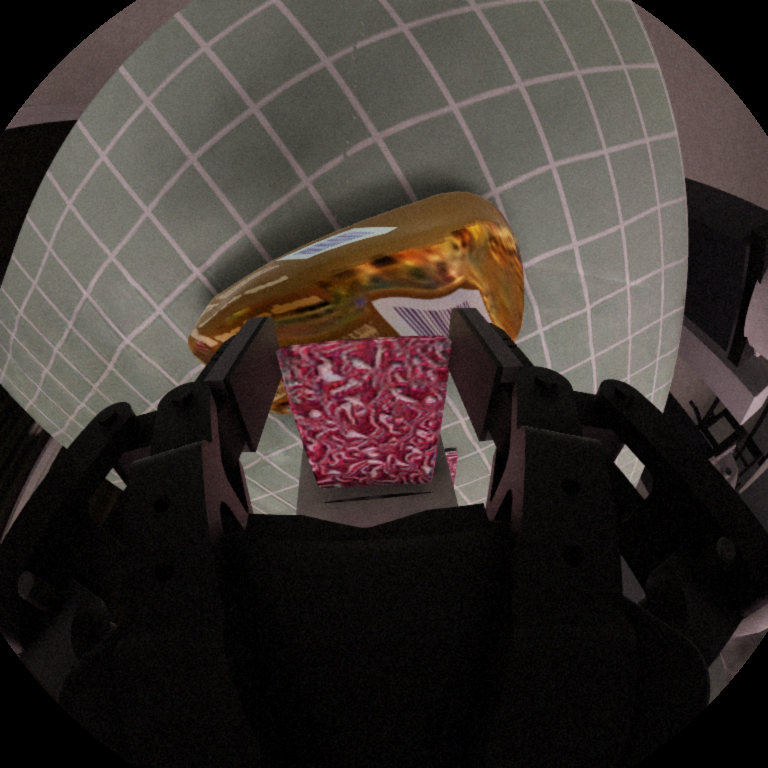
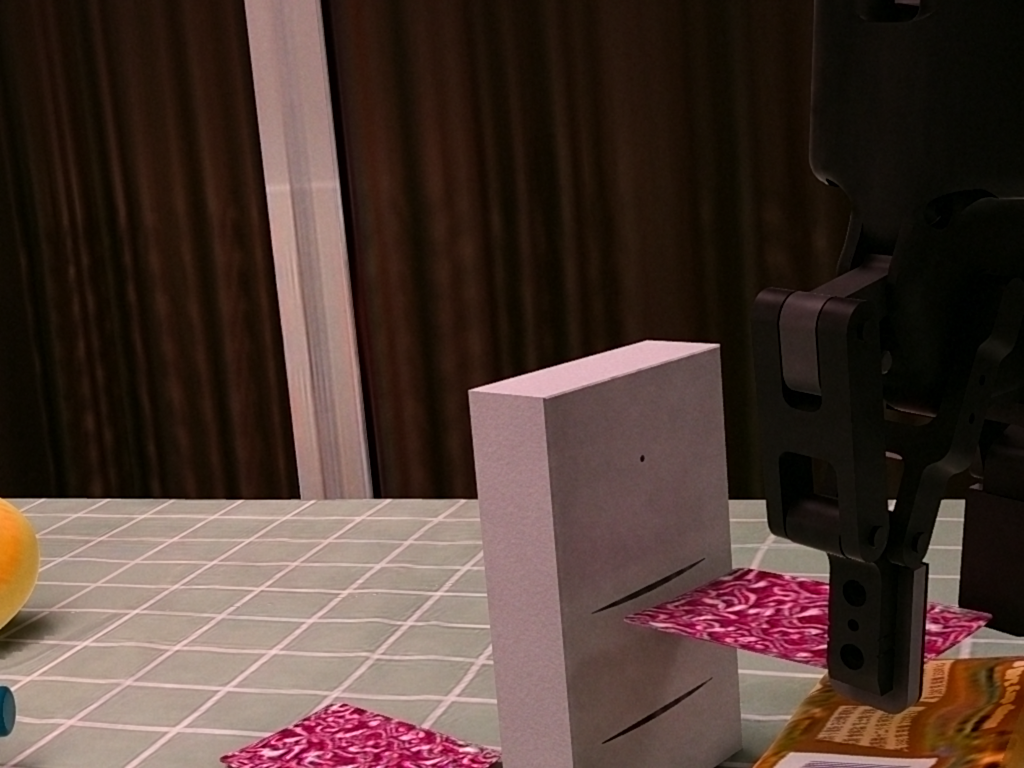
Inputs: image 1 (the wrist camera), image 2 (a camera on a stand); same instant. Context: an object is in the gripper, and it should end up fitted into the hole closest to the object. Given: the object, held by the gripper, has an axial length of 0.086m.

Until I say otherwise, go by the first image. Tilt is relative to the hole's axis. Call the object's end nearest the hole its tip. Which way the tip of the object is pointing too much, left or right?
It points too much to the left.
